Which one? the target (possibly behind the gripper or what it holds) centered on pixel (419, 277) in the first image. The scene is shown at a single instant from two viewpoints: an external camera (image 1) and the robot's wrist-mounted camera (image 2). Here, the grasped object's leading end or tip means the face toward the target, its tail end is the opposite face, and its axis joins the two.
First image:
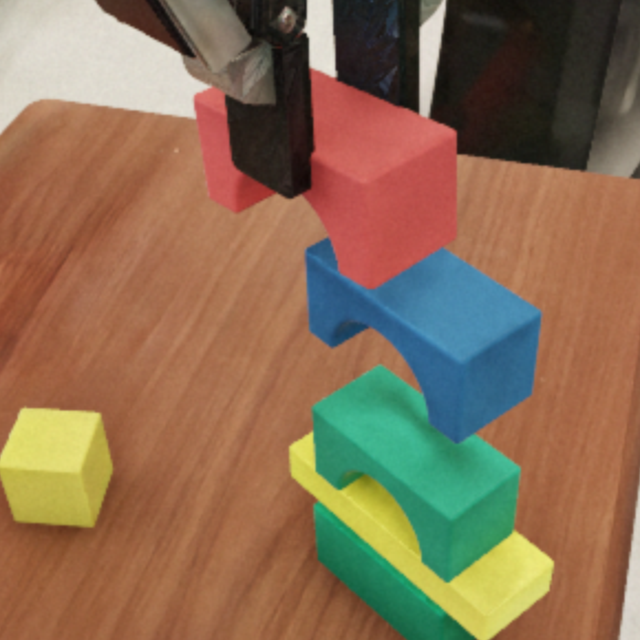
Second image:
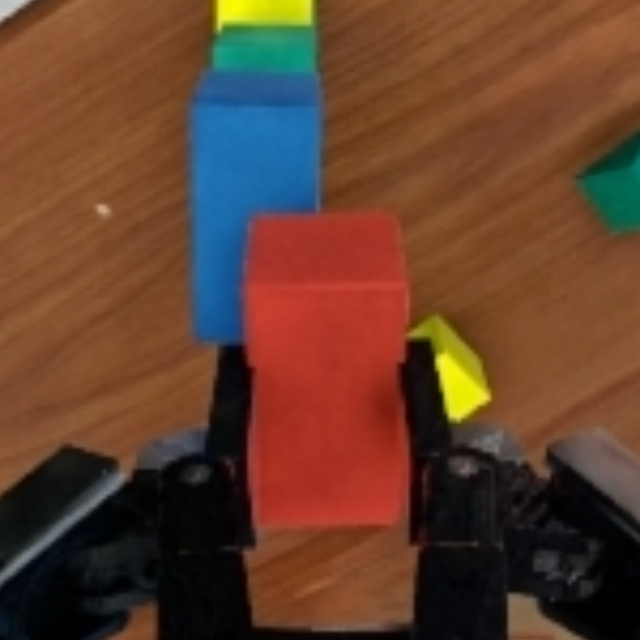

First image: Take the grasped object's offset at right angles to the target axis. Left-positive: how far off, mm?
22.7 mm
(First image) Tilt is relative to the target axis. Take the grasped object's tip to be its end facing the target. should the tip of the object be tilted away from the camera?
yes
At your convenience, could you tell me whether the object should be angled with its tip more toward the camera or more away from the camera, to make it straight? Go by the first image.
Away
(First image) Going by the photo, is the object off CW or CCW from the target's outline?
It's off 3° CCW.
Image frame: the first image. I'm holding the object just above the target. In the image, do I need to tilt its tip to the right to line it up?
No
